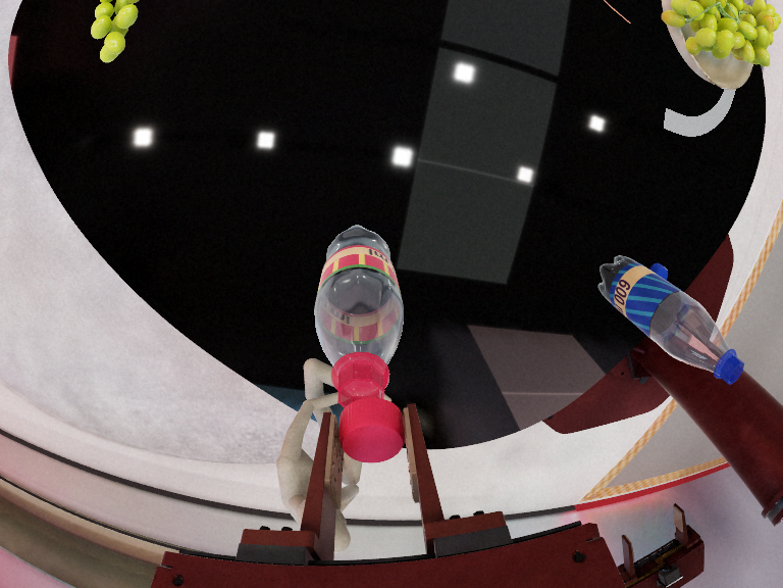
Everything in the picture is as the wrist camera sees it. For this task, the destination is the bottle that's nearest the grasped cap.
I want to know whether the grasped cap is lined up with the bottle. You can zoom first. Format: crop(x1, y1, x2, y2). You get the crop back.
crop(320, 340, 430, 450)
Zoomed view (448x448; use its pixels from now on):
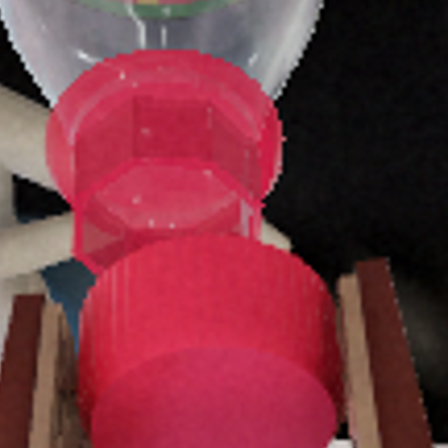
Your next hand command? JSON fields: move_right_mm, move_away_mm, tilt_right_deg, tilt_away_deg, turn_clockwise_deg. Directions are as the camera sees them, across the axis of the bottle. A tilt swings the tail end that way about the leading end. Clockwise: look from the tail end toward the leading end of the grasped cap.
{"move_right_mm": -4.5, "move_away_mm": -3.2, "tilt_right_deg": 0, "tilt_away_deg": -1, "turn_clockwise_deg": 0}
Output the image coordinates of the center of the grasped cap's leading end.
[208, 326]
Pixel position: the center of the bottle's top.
[166, 230]
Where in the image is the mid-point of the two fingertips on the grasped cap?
[212, 354]
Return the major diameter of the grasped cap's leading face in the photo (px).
256
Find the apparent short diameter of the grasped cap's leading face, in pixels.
174
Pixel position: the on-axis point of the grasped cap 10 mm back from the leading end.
[211, 388]
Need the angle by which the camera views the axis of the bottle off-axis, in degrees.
41
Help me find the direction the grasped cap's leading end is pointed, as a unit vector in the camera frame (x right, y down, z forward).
[-0.08, -0.45, 0.89]
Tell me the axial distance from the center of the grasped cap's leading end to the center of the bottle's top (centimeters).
1.40
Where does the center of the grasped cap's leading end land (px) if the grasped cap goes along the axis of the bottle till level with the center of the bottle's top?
[203, 248]
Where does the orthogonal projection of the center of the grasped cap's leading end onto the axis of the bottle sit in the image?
[169, 308]
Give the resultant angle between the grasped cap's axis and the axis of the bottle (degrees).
1
